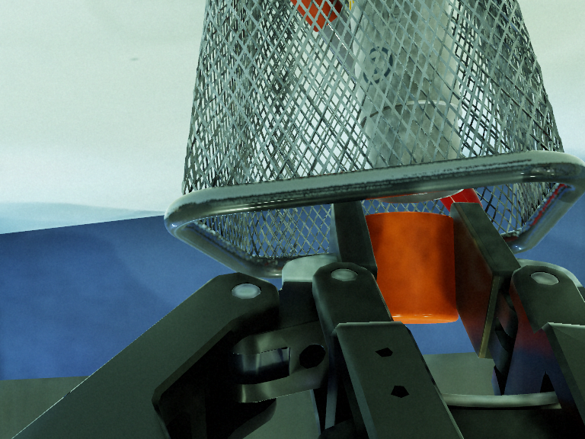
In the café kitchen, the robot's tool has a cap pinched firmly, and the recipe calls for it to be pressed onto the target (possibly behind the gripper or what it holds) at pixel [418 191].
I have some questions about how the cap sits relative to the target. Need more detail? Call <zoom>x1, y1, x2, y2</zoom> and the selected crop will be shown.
<zoom>280, 160, 530, 410</zoom>
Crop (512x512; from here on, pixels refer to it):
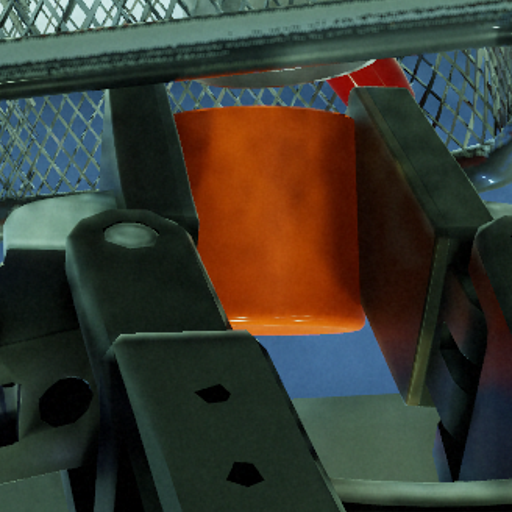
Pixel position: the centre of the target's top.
(283, 65)
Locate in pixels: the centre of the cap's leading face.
(248, 127)
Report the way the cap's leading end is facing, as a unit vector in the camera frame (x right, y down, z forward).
[0.01, -0.98, 0.20]
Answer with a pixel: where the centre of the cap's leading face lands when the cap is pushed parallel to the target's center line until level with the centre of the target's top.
(242, 73)
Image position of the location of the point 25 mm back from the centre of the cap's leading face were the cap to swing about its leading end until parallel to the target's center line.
(269, 327)
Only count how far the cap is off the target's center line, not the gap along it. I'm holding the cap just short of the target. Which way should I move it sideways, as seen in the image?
Right.
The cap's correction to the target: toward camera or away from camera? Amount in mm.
Toward camera, 1.9 mm.
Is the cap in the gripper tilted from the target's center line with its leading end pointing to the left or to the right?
Right
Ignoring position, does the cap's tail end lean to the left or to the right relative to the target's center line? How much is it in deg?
Left, 5 deg
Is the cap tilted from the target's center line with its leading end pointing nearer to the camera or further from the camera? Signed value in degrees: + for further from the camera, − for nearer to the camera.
-1
